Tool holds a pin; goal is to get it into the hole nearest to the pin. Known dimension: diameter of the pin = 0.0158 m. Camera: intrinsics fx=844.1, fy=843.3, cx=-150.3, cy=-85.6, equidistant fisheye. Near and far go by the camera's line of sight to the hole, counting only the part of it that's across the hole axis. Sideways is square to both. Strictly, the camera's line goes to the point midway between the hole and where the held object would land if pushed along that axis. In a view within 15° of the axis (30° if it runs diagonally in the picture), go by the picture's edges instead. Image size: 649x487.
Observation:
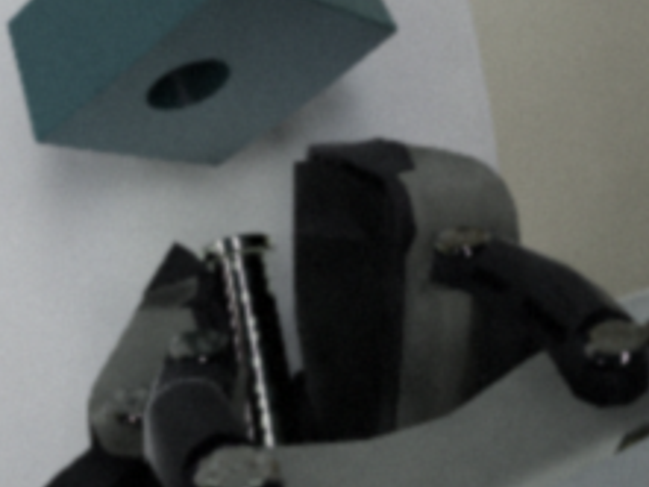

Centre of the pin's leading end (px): (232, 249)
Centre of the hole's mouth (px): (188, 85)
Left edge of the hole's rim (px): (146, 102)
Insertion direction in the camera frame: [-0.08, -0.72, 0.69]
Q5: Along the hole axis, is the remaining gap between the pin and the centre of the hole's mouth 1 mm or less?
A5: No
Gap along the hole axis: 33.0 mm
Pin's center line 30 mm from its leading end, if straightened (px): (275, 396)
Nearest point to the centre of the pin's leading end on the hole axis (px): (239, 235)
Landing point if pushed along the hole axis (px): (185, 104)
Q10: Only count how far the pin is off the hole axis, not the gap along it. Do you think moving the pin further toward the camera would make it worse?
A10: No
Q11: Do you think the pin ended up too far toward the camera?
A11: No
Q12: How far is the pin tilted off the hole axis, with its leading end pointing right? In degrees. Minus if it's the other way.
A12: 5
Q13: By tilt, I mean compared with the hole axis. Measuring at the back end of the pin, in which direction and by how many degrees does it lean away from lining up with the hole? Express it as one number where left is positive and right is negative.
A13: +5°
